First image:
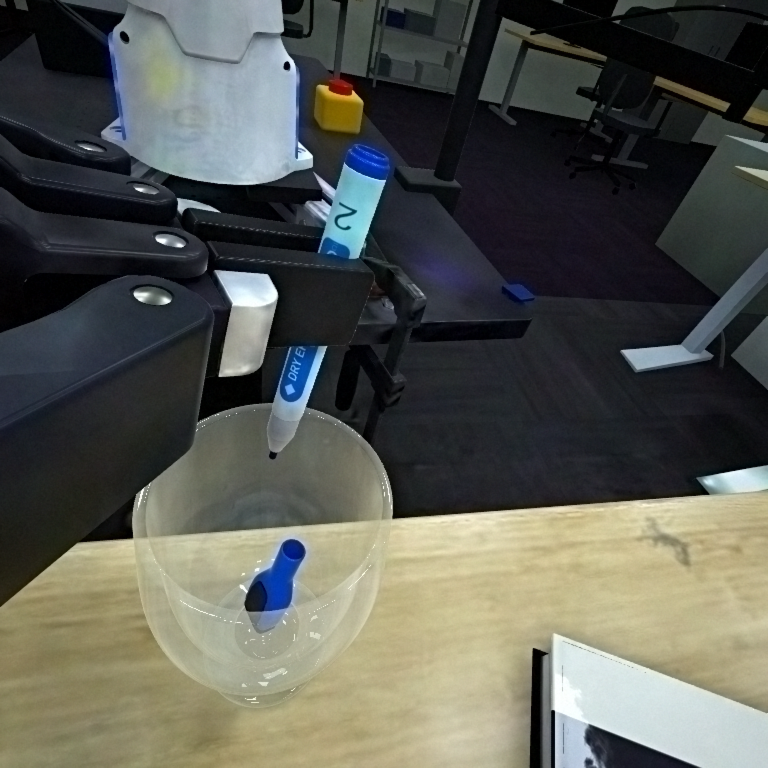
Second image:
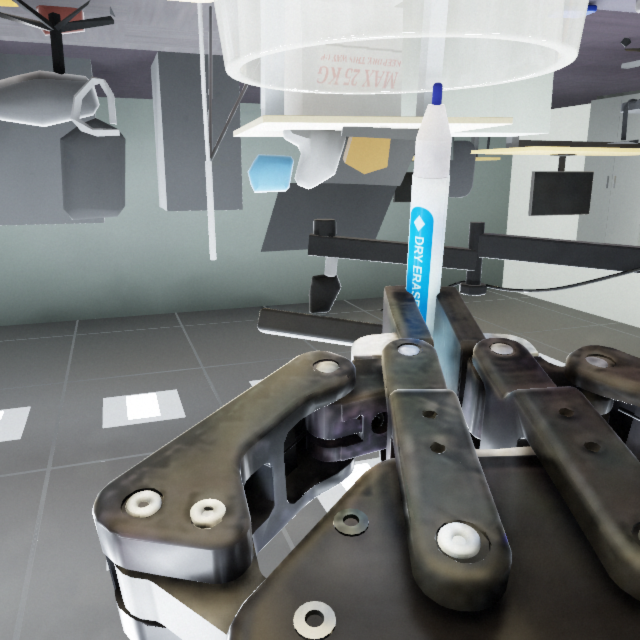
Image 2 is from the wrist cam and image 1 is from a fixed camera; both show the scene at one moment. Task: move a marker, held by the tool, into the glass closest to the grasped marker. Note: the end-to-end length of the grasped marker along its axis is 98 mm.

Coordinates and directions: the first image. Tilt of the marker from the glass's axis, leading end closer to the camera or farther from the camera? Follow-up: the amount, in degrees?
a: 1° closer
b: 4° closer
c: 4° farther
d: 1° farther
b

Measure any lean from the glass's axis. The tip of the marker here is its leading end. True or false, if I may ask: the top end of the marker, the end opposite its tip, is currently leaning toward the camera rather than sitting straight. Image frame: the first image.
False

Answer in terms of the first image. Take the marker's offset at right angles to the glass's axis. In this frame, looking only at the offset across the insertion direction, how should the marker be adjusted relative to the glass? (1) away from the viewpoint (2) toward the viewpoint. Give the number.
2

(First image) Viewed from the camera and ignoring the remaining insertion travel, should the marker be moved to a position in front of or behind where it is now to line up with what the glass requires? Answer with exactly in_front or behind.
in_front

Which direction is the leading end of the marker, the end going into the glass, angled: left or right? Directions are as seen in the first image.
left

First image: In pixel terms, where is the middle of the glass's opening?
(272, 491)

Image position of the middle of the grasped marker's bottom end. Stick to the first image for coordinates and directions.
(272, 458)

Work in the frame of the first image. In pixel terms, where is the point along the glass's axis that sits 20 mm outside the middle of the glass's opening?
(273, 452)

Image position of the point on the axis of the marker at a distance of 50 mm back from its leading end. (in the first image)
(311, 335)

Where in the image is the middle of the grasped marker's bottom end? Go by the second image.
(438, 82)

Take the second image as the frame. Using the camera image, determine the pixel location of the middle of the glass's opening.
(394, 72)

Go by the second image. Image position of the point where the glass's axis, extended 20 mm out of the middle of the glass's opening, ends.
(393, 161)

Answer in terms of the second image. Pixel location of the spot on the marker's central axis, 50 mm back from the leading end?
(424, 276)

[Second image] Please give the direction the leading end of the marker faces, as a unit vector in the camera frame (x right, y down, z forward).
[-0.01, -0.90, -0.44]

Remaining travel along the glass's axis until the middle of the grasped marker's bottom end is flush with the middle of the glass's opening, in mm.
2 mm

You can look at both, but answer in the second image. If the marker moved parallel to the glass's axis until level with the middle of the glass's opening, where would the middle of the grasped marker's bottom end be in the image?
(438, 74)

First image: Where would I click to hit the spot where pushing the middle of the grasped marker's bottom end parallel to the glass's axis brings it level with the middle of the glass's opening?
(271, 461)
